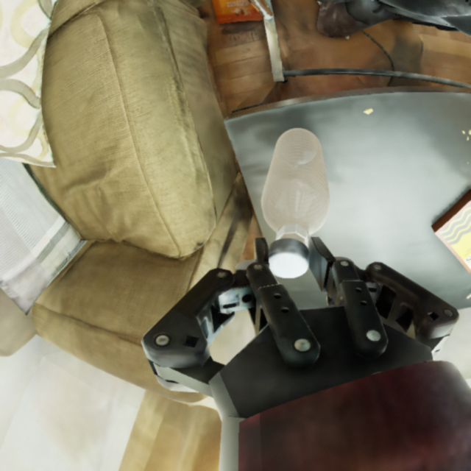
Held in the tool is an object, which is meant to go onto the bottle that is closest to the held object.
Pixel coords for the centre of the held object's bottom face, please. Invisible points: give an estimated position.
(288, 252)
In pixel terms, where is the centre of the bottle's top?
(291, 243)
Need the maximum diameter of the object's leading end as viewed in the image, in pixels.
42
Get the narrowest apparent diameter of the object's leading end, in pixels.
27
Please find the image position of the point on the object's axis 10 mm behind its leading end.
(287, 263)
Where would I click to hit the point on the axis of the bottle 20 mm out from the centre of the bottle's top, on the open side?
(289, 263)
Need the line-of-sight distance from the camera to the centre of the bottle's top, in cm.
18.2 cm
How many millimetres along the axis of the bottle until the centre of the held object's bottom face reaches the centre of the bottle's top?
9.0 mm
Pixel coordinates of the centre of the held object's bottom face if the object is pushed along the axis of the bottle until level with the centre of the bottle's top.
(289, 243)
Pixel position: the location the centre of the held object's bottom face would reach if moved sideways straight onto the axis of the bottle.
(291, 252)
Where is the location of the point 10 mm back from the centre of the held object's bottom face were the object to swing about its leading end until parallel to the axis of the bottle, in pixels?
(287, 262)
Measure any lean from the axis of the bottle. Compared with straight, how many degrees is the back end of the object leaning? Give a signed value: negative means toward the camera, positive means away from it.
+4°
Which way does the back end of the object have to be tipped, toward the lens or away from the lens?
Toward the lens
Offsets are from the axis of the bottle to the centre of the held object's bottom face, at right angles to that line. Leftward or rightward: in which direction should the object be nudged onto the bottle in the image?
Rightward
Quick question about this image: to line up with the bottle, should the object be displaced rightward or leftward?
It should be displaced rightward.
